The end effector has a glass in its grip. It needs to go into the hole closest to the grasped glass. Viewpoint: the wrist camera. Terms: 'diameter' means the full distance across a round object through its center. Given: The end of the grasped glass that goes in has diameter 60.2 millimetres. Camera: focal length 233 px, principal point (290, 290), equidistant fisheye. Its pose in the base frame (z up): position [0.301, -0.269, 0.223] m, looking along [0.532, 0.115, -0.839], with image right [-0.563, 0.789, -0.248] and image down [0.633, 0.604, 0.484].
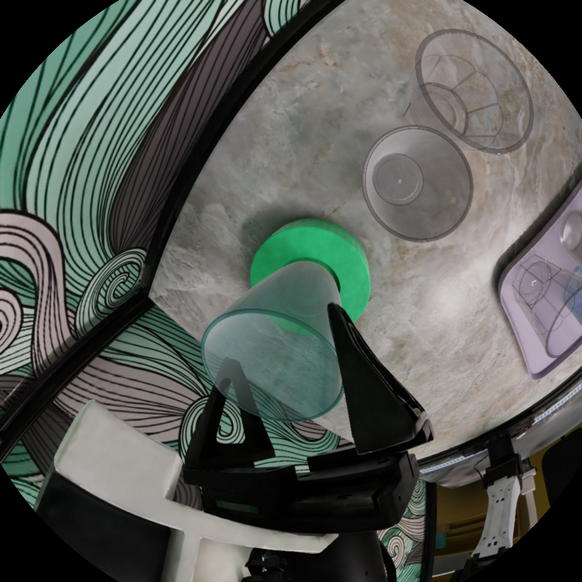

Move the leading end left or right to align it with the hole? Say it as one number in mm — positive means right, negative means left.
0

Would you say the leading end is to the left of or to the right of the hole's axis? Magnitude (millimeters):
0 mm

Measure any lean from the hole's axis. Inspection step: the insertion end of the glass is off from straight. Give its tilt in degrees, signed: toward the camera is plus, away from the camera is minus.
-6°

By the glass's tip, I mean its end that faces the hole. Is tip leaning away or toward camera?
away

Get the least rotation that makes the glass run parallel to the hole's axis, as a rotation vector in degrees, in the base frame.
[-2, 5, 0]

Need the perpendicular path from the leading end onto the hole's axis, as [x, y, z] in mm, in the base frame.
[-0.4, 0.4, 0.0]

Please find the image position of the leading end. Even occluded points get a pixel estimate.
(306, 289)

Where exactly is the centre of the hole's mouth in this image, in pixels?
(307, 287)

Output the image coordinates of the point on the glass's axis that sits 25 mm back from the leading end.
(301, 301)

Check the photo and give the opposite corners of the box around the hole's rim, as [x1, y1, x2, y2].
[276, 257, 340, 314]

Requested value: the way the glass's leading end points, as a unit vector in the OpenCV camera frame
[0.22, -0.40, 0.89]

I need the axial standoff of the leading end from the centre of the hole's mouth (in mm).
3

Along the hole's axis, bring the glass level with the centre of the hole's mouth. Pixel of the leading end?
(306, 287)

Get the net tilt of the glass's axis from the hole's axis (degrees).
6
